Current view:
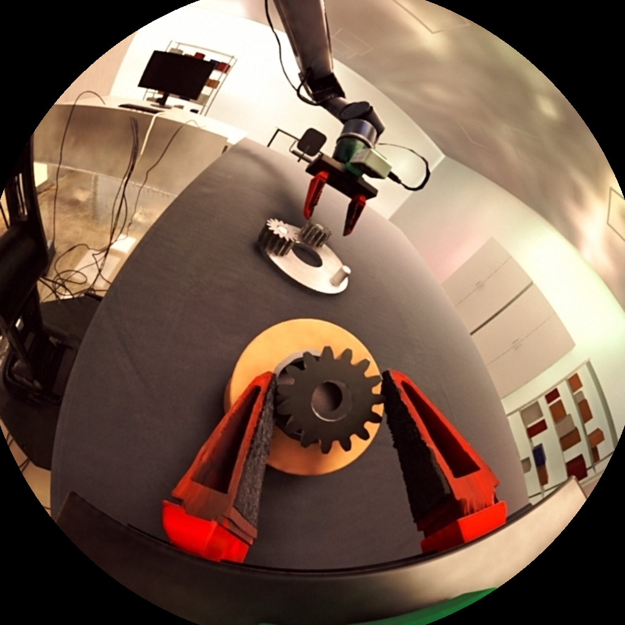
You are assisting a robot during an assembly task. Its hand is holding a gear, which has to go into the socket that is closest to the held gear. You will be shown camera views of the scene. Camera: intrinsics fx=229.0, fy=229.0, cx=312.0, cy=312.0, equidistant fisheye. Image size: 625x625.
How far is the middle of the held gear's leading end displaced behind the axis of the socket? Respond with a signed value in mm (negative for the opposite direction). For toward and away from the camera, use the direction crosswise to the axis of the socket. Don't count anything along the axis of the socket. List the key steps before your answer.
Leading end at x=326, y=397, socket at x=315, y=396
Gap along the axis ≈ 8.3 mm
Pushed straight in, it lands at x=320, y=397
Its miss has a component of 5.1 px away from the viewer
Scale that way ≈ 1.86 px/mm
Offset = 5.1 / 1.86 = 2.7 mm
Answer: 2.7

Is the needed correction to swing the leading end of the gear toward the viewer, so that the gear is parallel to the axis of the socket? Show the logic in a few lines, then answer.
Leading end at x=326, y=397
20 mm back along its center line: x=330, y=399
If it were straight, that would be at x=345, y=394
The difference has a component of 13.8 px toward the viewer
At about 2.31 px/mm, that's 13.8 / 2.31 = 6.0 mm
Its back end leans asin(6.0 / 20) = 17° that way, so its leading end points away from the viewer
Answer: Yes

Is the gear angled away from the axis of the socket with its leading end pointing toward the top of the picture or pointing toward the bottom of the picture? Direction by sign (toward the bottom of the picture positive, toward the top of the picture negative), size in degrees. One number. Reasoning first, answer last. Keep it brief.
Leading end at x=326, y=397
20 mm back along its center line: x=330, y=399
If it were straight, that would be at x=345, y=394
The difference has a component of 3.1 px toward the bottom of the picture
At about 2.48 px/mm, that's 3.1 / 2.48 = 1.2 mm
Its back end leans asin(1.2 / 20) = 3° that way, so its leading end points toward the top of the picture
Answer: -3

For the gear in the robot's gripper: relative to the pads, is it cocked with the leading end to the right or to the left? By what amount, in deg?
1° left

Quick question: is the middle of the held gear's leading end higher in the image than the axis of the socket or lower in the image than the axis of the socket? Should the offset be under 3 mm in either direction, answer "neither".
neither

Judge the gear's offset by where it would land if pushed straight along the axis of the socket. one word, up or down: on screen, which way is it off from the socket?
down

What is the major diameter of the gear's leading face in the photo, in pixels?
87

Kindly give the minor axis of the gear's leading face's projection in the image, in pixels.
85

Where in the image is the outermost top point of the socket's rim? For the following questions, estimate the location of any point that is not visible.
x=309, y=355

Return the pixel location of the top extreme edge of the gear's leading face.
x=319, y=354

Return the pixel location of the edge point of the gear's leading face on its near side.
x=282, y=402

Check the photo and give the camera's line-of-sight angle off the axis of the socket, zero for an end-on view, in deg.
19

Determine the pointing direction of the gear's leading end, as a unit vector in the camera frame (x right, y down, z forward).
[-0.02, 0.31, 0.95]

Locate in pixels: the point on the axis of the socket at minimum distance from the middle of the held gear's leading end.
x=320, y=395

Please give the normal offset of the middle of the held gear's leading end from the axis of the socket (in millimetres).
3.1
